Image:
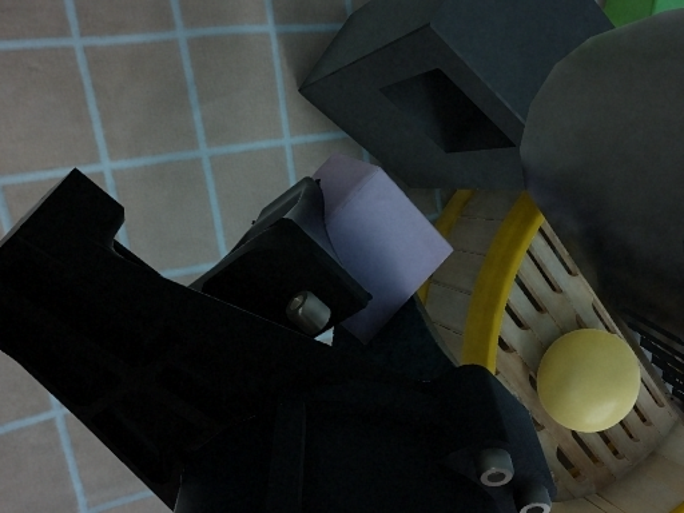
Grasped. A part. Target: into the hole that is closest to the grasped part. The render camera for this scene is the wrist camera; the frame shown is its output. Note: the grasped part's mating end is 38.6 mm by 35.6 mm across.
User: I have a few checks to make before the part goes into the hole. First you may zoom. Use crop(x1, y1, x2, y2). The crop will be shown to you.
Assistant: crop(230, 0, 610, 380)
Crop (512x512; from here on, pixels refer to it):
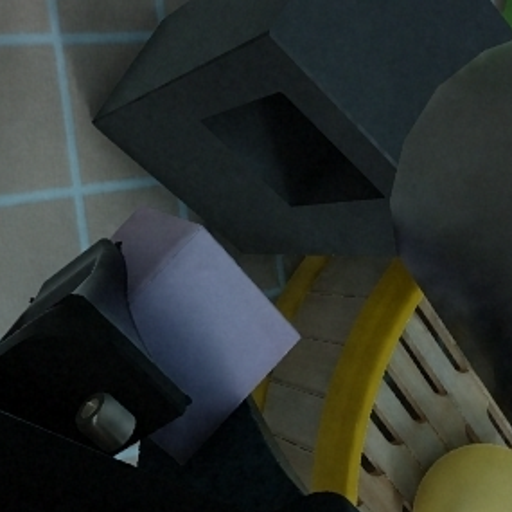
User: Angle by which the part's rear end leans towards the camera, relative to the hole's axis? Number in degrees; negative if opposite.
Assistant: -4
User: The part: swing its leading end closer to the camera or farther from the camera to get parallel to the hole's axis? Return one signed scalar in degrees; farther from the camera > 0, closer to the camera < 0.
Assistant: 4
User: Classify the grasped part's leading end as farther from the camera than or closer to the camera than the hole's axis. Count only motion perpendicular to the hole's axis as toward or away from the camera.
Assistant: Closer
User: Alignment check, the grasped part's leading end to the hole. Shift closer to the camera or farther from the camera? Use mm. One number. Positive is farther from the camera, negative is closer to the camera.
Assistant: 11.2
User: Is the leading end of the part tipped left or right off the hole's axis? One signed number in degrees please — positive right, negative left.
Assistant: 9
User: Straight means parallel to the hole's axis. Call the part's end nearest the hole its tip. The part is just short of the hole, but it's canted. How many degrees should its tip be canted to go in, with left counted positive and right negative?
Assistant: +9°
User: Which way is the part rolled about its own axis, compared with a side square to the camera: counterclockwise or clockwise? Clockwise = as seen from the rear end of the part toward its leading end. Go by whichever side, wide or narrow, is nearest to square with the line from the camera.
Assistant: Clockwise
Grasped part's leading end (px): (218,265)
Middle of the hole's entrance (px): (286,157)
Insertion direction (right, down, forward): [0.54, -0.83, 0.12]
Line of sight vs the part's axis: 80°
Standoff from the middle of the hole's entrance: 36.0 mm
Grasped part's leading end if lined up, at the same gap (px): (210,274)
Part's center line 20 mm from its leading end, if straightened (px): (171,337)
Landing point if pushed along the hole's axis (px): (299,140)
